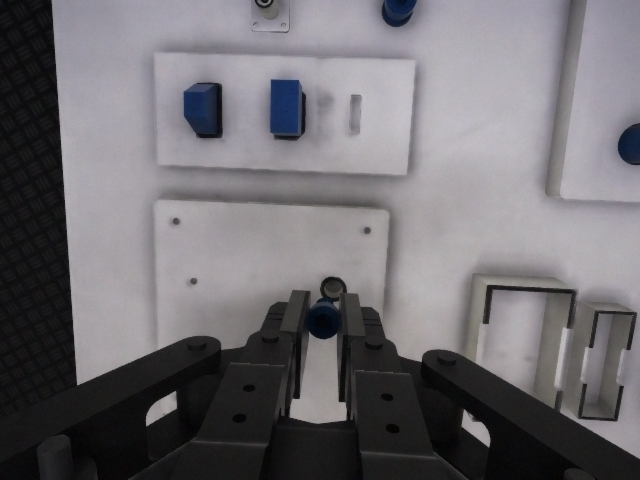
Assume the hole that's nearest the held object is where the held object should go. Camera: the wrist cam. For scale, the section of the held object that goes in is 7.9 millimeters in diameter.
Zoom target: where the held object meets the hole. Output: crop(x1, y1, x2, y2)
crop(280, 250, 380, 350)
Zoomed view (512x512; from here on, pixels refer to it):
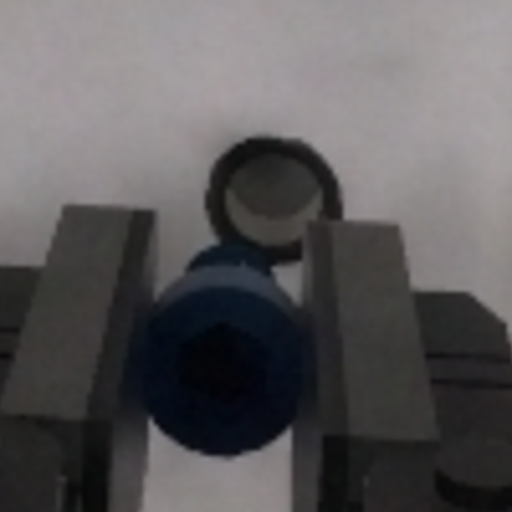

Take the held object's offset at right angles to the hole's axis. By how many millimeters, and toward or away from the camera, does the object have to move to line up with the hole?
1.6 mm toward the camera.

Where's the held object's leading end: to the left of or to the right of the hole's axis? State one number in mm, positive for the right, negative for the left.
-3.3

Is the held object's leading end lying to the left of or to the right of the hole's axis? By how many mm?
left, 3.3 mm

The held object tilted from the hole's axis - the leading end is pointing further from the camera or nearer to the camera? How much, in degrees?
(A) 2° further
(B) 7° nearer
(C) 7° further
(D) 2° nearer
C

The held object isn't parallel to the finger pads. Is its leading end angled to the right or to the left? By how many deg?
0°
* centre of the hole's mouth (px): x=273, y=201
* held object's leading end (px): x=229, y=287
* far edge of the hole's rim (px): x=269, y=247
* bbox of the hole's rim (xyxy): [225, 155, 321, 247]
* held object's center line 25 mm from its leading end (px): x=223, y=362
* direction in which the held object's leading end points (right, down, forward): [0.03, -0.06, 1.00]
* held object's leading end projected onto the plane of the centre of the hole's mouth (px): x=237, y=214
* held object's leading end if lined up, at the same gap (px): x=269, y=273
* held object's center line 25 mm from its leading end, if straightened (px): x=216, y=401
